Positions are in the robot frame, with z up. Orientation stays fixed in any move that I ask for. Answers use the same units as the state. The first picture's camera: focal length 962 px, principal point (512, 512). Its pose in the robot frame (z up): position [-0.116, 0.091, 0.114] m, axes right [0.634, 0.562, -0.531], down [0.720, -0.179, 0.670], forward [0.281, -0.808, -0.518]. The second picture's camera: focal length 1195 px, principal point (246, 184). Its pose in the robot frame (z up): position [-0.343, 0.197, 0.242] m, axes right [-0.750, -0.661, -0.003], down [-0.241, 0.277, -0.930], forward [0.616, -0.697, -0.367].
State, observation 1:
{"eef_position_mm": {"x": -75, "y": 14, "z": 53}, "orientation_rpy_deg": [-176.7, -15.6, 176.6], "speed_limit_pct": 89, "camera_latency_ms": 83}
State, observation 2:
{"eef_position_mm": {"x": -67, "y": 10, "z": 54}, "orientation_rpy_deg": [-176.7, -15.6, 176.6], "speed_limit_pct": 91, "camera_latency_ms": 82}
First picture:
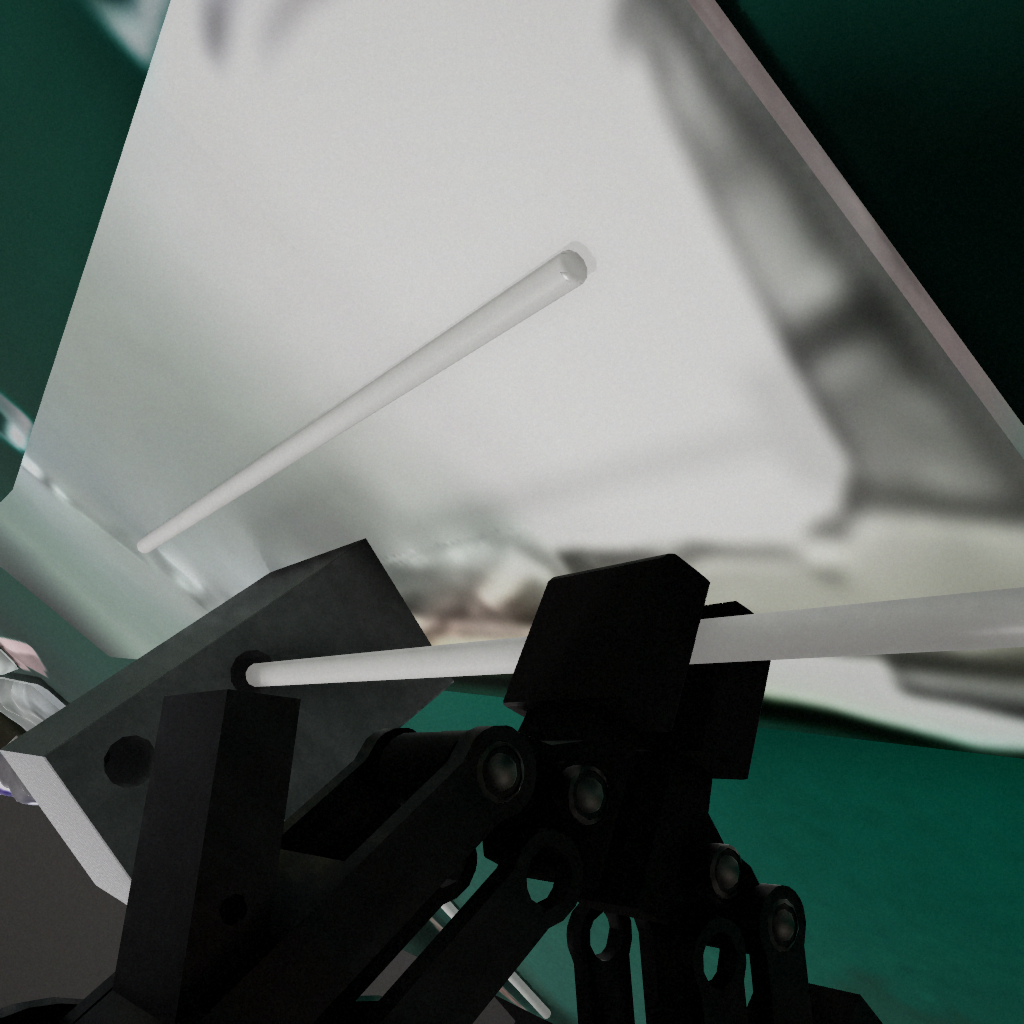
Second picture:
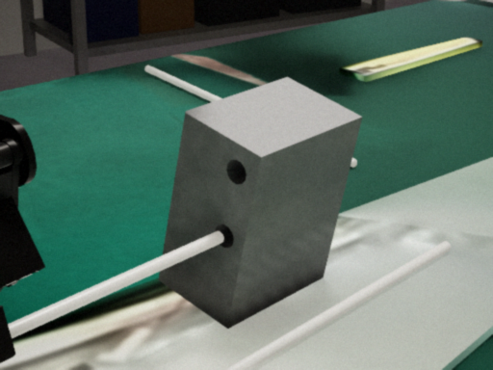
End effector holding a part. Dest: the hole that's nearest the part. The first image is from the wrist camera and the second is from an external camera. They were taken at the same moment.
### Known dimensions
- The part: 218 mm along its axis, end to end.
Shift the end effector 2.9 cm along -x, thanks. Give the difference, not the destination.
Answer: {"x": -29, "y": 0, "z": 0}

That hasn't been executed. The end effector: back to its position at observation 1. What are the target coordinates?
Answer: {"x": -75, "y": 14, "z": 53}

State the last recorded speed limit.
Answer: 91%

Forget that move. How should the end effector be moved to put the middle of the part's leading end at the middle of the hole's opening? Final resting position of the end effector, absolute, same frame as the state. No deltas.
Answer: {"x": -67, "y": 8, "z": 54}
